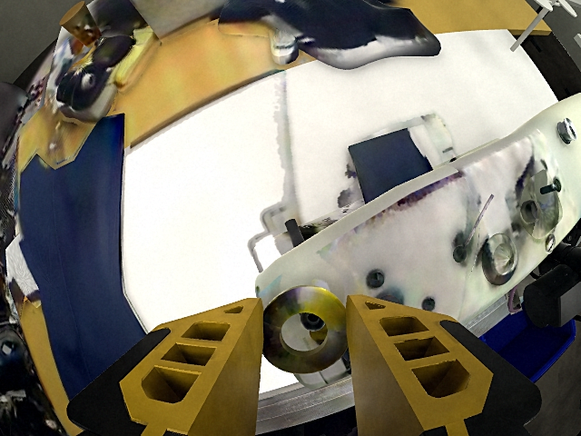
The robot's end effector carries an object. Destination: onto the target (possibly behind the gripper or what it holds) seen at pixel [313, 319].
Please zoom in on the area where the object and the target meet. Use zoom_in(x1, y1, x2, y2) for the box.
zoom_in(220, 260, 390, 430)
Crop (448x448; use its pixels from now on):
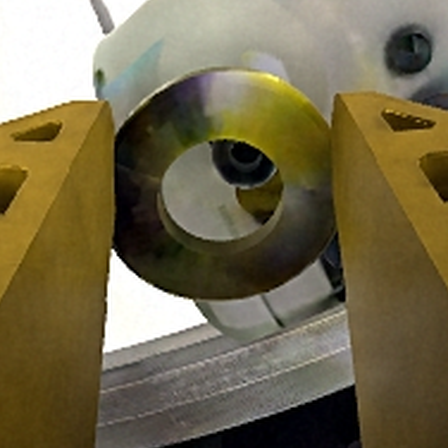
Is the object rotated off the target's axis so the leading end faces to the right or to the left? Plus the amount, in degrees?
Left, 1 degree
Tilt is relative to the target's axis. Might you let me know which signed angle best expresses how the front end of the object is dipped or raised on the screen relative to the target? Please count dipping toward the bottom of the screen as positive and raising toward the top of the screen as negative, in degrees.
-5°
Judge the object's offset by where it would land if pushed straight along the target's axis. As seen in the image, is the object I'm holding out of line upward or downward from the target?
downward
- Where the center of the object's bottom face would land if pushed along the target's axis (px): (220, 165)
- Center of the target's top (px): (246, 156)
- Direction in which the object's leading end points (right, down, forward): [0.05, 0.06, 1.00]
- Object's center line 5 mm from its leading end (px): (219, 197)
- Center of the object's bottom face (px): (219, 185)
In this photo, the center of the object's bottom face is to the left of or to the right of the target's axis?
Left
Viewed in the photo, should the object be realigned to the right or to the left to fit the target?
Right
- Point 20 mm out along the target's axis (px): (249, 191)
